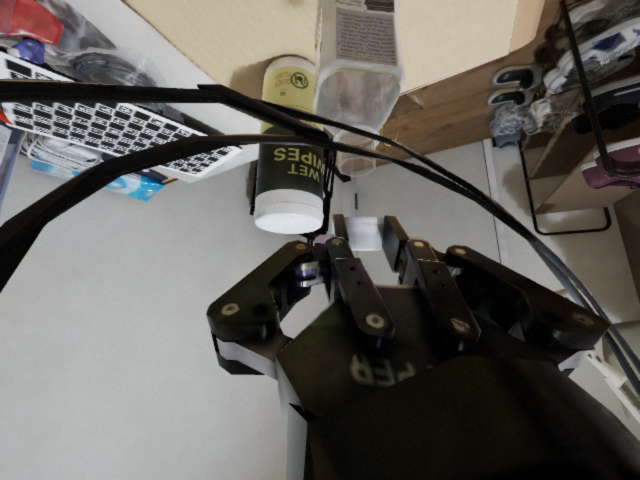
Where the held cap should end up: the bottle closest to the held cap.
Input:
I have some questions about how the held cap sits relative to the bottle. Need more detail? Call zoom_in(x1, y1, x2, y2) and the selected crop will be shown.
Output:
zoom_in(290, 150, 420, 280)
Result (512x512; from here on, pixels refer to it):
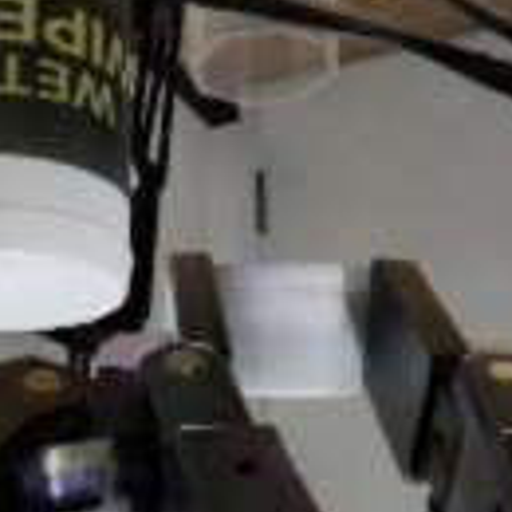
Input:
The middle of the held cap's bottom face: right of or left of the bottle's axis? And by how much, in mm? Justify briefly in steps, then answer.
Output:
Leading end at (277, 270), bottle at (263, 69)
Gap along the axis ≈ 32.3 mm
Pushed straight on, it lands at (273, 105)
Its miss has a component of 9.5 px right
Scale that way ≈ 5.63 px/mm
Offset = 9.5 / 5.63 = 1.7 mm
Answer: Right, 1.7 mm
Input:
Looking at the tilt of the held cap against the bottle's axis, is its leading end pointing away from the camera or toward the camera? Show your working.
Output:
If it were straight, the held cap would be seen about 72° from end-on
It's seen about 86° from end-on
Its tail end leans 86 - 72 = 14° away from the camera, so its leading end points toward the camera
Answer: Toward
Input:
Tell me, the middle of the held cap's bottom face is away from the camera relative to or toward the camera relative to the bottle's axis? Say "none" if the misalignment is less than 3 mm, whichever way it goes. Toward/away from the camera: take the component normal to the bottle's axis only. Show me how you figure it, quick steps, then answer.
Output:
Leading end at (277, 270), bottle at (263, 69)
Gap along the axis ≈ 32.3 mm
Pushed straight on, it lands at (273, 105)
Its miss has a component of 36.2 px away from the camera
Scale that way ≈ 2.72 px/mm
Offset = 36.2 / 2.72 = 13.3 mm
Answer: Away
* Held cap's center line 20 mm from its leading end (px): (276, 382)
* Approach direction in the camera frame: [0.01, -0.97, 0.23]
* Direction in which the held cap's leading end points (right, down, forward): [0.01, -1.00, -0.01]
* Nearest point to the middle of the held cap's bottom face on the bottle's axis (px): (267, 245)
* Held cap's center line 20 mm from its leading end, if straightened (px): (280, 379)
